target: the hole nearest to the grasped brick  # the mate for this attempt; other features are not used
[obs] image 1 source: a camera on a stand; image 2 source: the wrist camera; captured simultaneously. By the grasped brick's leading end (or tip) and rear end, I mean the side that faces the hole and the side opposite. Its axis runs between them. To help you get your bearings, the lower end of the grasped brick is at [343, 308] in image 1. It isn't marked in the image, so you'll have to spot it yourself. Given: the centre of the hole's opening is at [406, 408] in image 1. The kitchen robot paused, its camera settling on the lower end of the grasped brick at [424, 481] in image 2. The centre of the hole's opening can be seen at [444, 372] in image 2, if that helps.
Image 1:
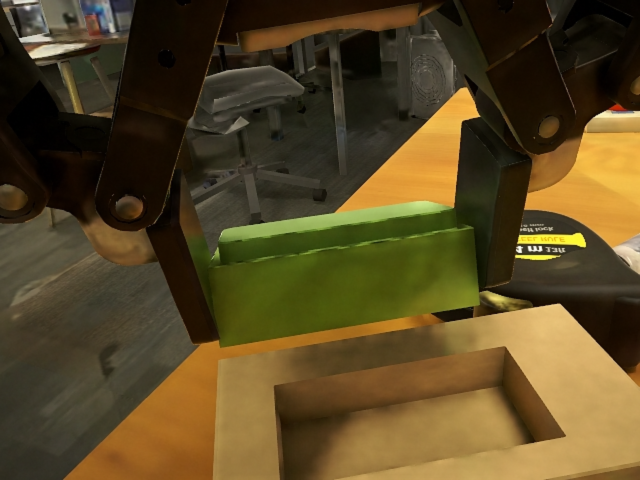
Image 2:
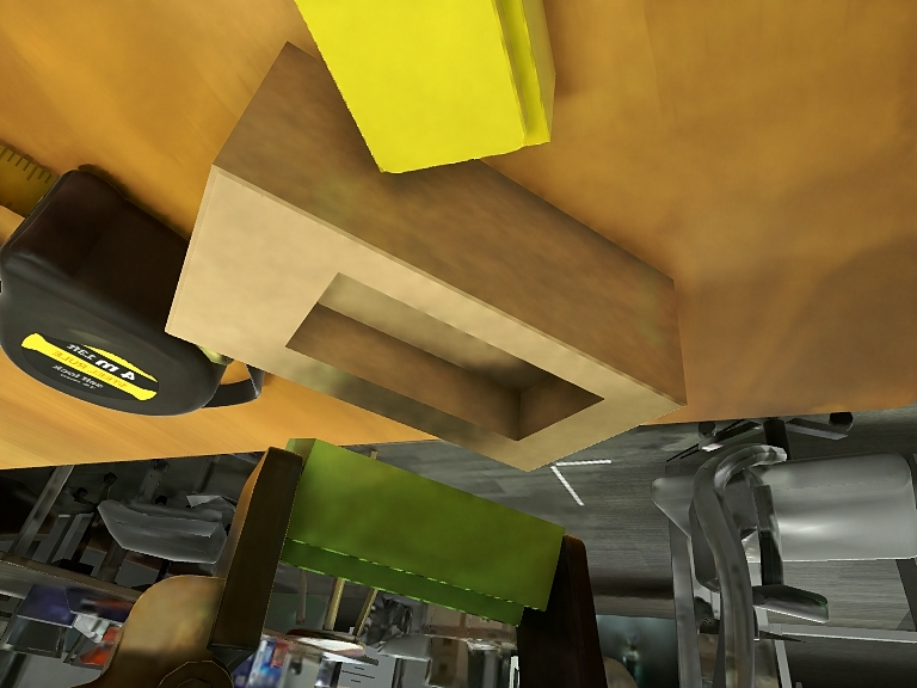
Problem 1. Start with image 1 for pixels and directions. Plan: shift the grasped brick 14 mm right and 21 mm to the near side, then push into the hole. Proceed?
No. Swing the grasped brick's rear end 3° right and 18° to the near side, pivoting on its leading end. Then make that move, and push it straight in.
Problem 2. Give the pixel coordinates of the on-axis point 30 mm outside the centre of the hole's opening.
[403, 308]
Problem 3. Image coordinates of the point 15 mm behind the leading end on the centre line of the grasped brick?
[336, 253]
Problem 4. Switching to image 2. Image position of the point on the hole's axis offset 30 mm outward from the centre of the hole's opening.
[421, 504]
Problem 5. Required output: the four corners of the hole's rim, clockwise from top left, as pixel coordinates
[336, 271], [605, 398], [518, 441], [285, 347]
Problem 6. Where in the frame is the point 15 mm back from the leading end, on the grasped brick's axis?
[404, 544]
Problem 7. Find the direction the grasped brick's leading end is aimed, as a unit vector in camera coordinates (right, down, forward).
[0.30, -0.91, 0.30]
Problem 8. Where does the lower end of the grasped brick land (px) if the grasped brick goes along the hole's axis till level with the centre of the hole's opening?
[435, 422]
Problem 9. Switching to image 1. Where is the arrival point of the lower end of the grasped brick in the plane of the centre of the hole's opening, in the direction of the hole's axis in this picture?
[347, 355]
